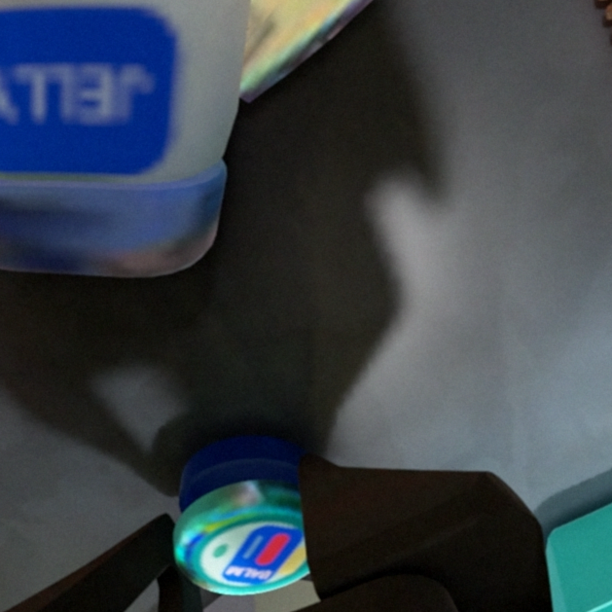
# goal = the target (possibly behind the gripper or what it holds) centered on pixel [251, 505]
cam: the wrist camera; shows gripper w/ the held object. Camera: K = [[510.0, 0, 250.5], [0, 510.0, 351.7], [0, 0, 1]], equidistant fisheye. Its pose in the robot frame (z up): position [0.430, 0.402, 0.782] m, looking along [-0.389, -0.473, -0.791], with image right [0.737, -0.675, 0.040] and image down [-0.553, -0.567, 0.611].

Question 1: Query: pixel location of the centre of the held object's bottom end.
[251, 533]
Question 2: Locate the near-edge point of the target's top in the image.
[249, 458]
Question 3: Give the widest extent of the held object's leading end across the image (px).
155 px
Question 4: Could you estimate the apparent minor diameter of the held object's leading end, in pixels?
93 px
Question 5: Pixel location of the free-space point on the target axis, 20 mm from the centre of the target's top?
[255, 578]
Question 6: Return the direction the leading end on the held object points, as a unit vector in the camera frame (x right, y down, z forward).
[-0.15, -0.52, 0.84]
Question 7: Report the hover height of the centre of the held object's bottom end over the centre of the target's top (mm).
7.1 mm
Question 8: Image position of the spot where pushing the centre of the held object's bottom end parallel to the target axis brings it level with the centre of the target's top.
[250, 508]
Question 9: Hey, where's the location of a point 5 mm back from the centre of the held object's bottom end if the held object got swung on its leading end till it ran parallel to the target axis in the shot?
[252, 551]
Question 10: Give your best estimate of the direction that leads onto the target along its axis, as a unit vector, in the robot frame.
[0.00, 0.00, -1.00]
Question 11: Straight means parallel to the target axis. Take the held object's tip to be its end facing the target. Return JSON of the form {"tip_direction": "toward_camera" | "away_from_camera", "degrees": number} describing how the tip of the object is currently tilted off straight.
{"tip_direction": "away_from_camera", "degrees": 5}
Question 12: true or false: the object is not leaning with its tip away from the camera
false
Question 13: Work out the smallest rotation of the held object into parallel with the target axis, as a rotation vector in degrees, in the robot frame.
[0, -9, 0]
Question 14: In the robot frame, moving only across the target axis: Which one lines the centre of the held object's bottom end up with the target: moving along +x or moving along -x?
+x
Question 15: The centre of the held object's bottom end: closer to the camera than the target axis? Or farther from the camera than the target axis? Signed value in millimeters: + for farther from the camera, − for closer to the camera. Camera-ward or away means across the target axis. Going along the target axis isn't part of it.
1.6
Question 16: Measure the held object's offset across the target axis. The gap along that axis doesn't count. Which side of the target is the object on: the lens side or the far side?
the far side
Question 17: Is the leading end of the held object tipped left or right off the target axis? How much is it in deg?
left, 7°
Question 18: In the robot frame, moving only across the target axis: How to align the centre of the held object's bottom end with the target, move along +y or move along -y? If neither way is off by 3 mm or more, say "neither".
neither
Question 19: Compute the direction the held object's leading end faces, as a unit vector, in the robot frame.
[-0.15, 0.00, -0.99]
